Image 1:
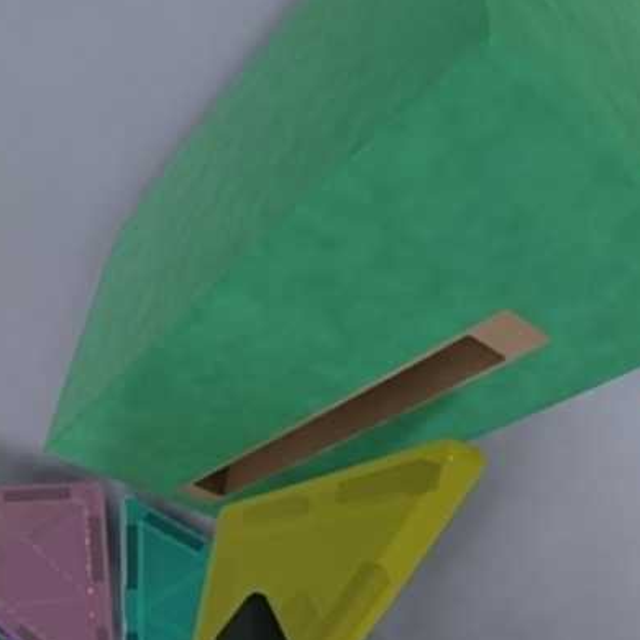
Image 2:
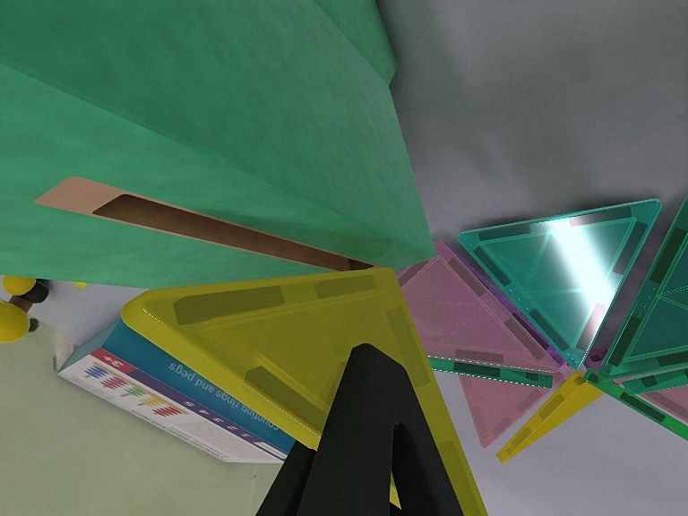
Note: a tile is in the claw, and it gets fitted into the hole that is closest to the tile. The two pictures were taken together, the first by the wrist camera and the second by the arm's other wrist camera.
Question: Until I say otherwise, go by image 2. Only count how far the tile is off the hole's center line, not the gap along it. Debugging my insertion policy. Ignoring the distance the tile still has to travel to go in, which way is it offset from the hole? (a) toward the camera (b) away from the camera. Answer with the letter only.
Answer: a
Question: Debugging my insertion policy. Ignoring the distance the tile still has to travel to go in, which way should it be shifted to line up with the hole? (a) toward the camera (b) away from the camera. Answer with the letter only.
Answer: b
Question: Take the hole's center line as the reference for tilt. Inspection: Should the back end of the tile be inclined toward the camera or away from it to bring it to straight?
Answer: The back end should be inclined 4.3° toward the camera.
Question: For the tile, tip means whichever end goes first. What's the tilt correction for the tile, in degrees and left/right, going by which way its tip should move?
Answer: 7.9° right
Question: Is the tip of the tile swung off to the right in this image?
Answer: No.
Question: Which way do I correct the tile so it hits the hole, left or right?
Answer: left
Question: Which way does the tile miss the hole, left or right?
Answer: right
